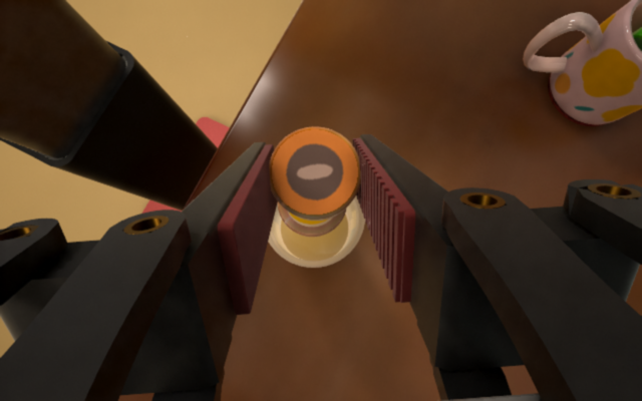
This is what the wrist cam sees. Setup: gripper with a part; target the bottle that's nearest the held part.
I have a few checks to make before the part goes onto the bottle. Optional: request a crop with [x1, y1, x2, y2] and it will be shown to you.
[250, 110, 400, 260]
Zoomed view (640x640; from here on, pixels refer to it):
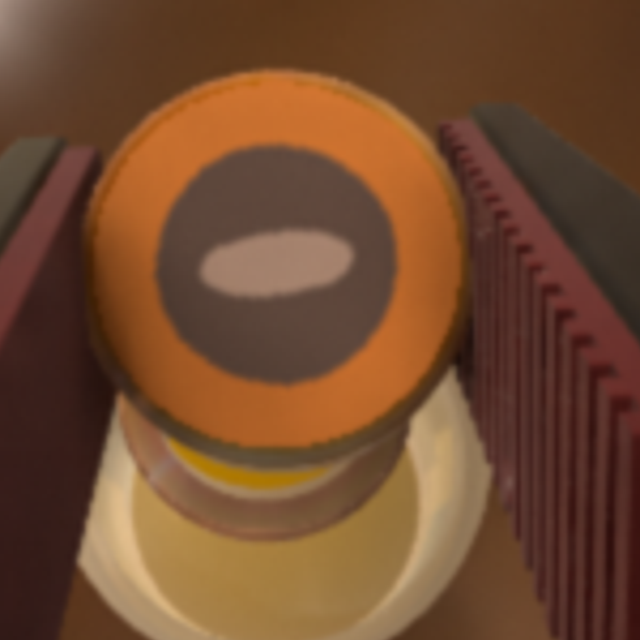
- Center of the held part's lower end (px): [280, 290]
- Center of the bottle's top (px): [265, 384]
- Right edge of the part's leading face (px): [462, 291]
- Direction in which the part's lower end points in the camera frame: [0.00, 0.09, 1.00]
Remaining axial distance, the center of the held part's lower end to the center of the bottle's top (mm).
Hard to tell when looking along the axis: probably 26 to 42 mm. A look from the side would help.
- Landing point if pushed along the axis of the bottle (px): [280, 364]
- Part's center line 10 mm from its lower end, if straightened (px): [279, 260]
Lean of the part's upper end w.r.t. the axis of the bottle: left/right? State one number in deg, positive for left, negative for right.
1
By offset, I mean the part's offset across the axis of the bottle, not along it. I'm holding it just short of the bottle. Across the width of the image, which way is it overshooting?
To the right.
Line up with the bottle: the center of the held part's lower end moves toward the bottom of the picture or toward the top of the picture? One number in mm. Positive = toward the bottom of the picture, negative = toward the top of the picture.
2.3
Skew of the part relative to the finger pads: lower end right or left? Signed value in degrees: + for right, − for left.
0
